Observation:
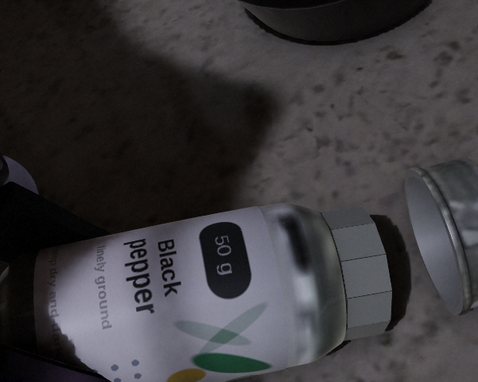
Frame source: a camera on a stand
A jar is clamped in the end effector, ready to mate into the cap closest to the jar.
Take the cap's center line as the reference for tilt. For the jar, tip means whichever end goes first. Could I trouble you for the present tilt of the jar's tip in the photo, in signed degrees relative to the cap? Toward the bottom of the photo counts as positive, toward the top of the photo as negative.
+6.3°
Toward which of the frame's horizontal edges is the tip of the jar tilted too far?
Toward the bottom edge
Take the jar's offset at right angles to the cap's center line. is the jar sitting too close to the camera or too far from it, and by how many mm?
too far from the camera, 4.5 mm
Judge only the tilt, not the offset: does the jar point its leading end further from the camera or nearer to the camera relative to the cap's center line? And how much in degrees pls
Further, 9.8°
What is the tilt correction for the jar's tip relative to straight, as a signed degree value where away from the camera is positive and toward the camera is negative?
-9.8°
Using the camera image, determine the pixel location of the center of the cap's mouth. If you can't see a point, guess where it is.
(432, 241)
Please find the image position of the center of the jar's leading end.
(366, 268)
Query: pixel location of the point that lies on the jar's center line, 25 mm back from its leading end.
(282, 283)
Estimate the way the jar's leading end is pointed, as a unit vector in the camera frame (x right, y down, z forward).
[0.98, -0.14, 0.14]
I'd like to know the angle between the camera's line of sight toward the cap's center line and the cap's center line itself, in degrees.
76.1°
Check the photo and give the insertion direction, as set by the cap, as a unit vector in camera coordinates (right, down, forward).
[0.96, -0.28, -0.01]
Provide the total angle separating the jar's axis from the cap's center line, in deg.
11.7°
